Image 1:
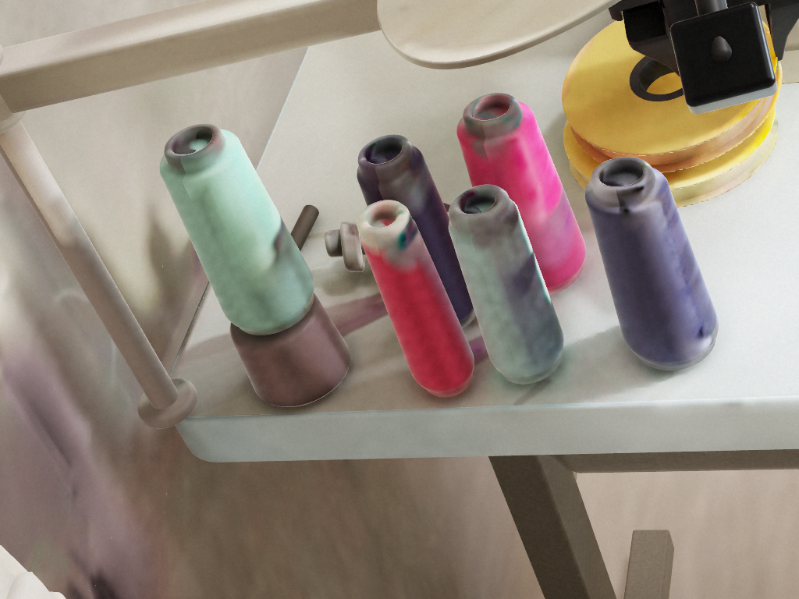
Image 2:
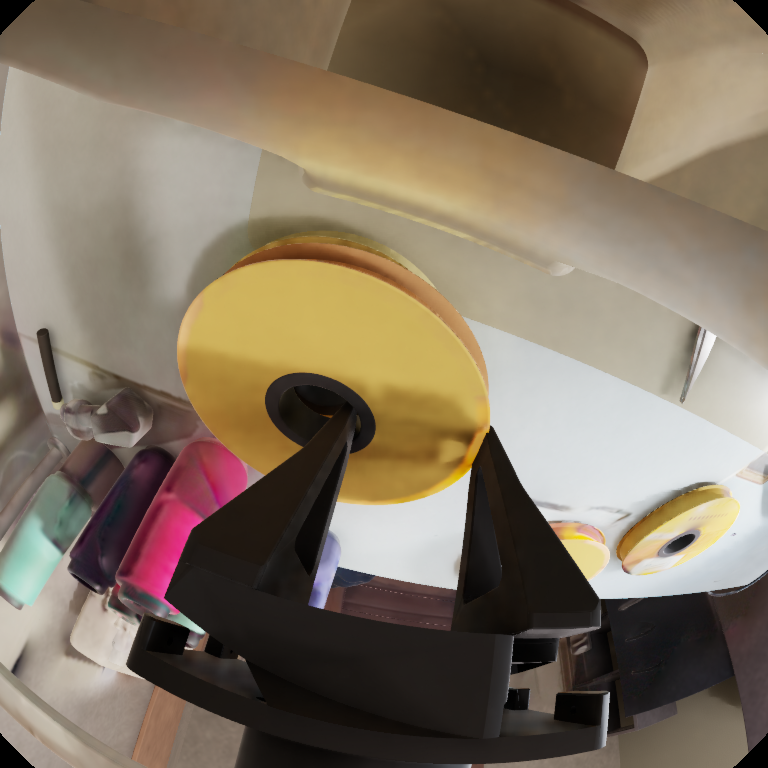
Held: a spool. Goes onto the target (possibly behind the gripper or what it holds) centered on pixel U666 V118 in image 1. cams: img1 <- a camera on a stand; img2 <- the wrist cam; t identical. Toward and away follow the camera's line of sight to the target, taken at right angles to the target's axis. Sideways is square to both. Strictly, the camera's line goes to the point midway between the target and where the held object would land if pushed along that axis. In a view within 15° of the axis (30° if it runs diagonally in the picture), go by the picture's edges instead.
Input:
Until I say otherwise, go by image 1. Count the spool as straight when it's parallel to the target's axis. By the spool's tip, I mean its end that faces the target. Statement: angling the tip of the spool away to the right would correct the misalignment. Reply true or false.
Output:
false
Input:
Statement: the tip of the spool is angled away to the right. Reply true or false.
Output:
true
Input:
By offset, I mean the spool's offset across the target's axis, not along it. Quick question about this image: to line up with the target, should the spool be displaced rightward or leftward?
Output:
It should be displaced leftward.
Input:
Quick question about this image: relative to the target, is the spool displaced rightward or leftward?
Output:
It's displaced rightward.
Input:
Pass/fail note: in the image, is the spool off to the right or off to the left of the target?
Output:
Off to the right
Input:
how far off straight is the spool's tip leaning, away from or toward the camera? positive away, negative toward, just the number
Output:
+7°
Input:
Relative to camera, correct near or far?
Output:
Near
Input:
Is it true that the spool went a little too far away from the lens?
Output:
Yes
